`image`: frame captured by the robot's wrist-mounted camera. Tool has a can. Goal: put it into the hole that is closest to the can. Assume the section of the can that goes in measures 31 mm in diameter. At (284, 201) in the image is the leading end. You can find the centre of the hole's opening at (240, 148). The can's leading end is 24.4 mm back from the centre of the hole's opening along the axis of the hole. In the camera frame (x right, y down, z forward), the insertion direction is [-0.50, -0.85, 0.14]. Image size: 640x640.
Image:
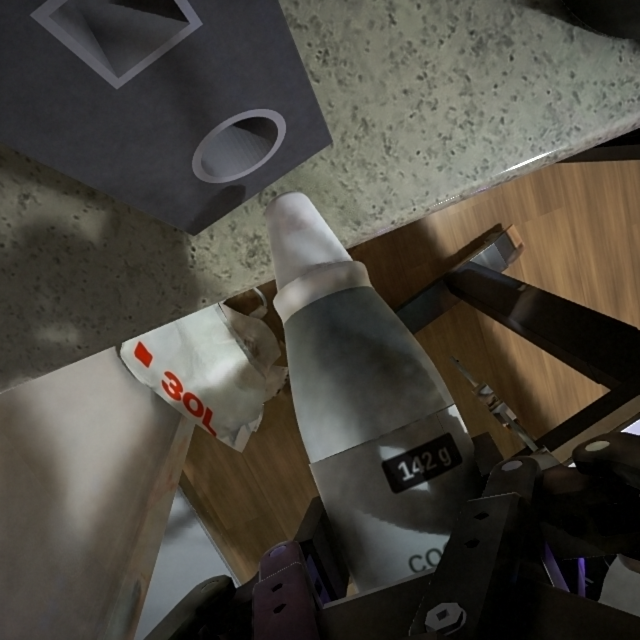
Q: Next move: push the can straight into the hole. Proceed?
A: Not yet. Swing the can's tail end 8° to the right and 7° further from the camera, pivoting on its leading end. Move the can 4.1 mm to the left and 7.0 mm nearer to the camera. Then guide it straight in.
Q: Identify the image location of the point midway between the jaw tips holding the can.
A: (410, 488)
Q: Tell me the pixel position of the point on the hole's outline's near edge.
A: (226, 127)
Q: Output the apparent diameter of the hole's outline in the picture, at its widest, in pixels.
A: 86 px
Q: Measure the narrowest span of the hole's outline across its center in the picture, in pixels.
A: 47 px
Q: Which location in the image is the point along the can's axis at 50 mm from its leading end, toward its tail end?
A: (332, 316)
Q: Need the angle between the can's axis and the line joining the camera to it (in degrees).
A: 61°
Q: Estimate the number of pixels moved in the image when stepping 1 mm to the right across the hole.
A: 2.6
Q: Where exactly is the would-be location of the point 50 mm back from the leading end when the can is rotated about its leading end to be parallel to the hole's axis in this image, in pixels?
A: (349, 310)
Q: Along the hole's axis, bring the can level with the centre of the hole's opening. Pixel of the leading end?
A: (254, 151)
